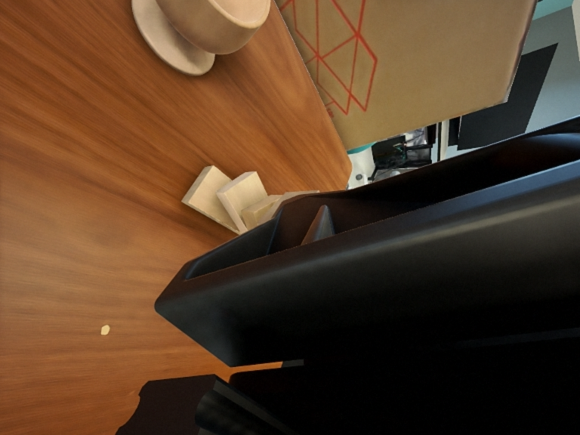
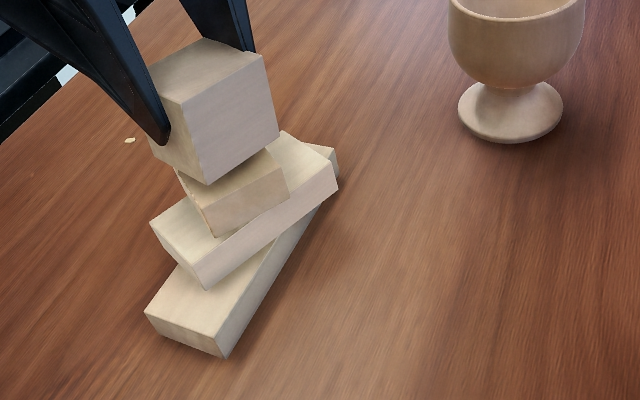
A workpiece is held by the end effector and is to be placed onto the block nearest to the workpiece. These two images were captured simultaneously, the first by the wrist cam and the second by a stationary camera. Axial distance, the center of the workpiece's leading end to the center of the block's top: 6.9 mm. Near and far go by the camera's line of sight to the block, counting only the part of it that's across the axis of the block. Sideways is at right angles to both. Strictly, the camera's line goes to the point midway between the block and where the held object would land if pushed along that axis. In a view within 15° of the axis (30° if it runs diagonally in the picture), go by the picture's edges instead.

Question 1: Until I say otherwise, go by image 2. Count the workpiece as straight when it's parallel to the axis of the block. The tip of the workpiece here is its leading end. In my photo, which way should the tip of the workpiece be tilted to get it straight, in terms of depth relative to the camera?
Away from the camera
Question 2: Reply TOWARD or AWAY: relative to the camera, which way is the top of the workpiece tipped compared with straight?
AWAY
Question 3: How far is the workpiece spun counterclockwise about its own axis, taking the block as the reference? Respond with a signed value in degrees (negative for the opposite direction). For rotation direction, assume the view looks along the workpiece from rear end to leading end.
17
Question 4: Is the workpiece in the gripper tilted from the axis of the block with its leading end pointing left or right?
Left
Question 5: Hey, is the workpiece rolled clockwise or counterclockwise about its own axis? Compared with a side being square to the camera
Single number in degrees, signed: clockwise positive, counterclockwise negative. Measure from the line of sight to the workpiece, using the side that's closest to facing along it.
-29
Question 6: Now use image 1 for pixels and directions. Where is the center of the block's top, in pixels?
[276, 222]
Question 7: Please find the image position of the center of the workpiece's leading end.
[284, 223]
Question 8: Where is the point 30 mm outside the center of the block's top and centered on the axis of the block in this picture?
[312, 229]
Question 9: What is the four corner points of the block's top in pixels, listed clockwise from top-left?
[253, 212], [285, 194], [294, 230], [266, 251]
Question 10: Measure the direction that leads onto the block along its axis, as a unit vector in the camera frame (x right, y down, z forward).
[-0.73, -0.11, 0.67]
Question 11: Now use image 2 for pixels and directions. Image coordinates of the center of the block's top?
[223, 162]
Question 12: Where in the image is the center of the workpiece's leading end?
[217, 147]
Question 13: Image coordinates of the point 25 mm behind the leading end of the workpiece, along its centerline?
[194, 76]
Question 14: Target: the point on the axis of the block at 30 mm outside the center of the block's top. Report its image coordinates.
[192, 87]
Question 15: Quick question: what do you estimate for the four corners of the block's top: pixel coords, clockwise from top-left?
[168, 159], [243, 121], [282, 165], [200, 209]
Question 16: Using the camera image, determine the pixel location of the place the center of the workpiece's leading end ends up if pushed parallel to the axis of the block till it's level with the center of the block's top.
[223, 162]
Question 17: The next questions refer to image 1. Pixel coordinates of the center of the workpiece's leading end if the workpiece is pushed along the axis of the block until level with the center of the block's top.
[276, 222]
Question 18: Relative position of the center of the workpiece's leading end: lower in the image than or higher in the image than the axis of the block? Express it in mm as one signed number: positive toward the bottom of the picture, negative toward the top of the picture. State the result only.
-0.2
